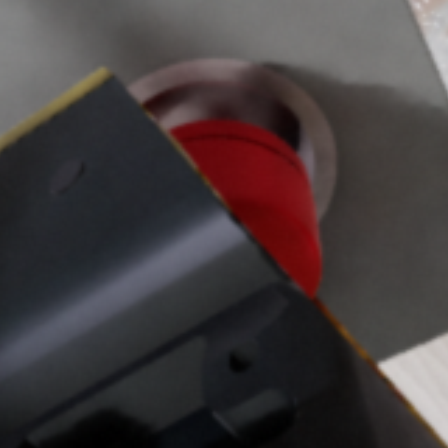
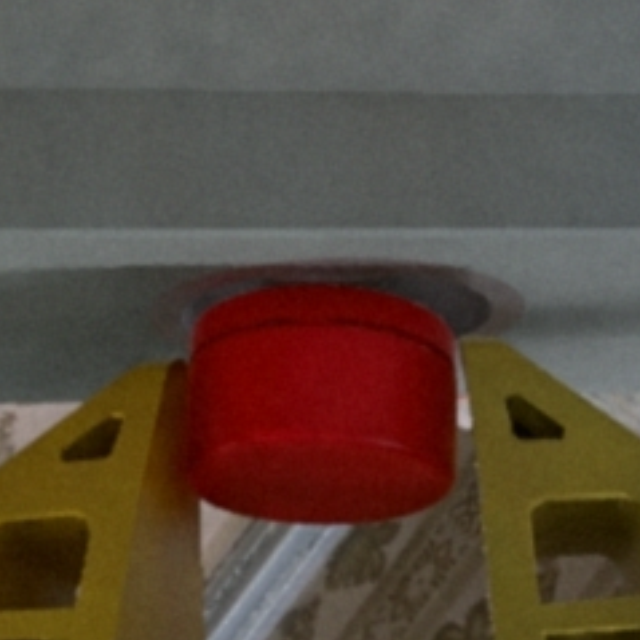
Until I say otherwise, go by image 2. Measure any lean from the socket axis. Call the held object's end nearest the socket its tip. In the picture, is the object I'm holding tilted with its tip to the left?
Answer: No
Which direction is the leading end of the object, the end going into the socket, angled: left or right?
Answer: right
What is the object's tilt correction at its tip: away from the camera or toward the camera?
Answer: The tip needs 10° toward the camera.
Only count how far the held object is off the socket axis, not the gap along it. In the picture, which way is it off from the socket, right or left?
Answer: left
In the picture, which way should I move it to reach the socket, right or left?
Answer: right
